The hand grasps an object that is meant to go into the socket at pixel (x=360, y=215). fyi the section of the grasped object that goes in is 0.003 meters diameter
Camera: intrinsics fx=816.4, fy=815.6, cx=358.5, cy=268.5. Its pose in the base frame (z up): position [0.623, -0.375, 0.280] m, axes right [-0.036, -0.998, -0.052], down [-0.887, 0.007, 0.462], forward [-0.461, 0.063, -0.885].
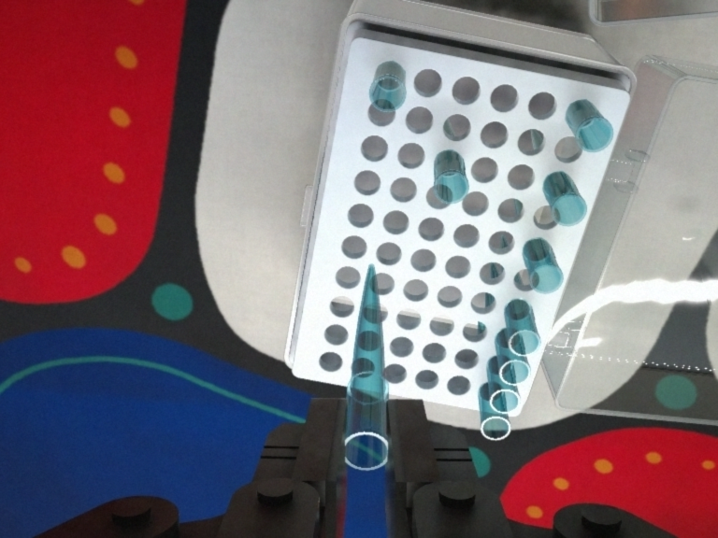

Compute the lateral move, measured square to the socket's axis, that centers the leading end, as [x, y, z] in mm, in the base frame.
[0.0, 4.4, 0.0]
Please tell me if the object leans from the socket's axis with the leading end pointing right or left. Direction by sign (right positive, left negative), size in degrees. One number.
-1.5
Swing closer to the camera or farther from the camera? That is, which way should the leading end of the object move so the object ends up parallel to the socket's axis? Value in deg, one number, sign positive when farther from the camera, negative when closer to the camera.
0.7
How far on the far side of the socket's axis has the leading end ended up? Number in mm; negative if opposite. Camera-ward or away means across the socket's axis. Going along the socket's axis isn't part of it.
-0.5
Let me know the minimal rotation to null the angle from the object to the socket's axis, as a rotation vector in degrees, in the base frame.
[-1, 1, 0]
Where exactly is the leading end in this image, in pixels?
[371, 266]
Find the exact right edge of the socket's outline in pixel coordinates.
[373, 217]
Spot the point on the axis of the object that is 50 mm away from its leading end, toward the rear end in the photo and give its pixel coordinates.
[368, 381]
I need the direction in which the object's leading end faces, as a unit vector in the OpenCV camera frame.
[0.03, -0.47, 0.88]
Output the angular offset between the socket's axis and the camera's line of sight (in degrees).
24.0°
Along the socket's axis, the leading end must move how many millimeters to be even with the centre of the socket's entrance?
32.3 mm
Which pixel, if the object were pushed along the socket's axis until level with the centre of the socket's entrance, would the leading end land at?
[375, 215]
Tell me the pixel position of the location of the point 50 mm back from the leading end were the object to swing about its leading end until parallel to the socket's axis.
[362, 378]
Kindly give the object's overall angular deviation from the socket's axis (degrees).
1.6°
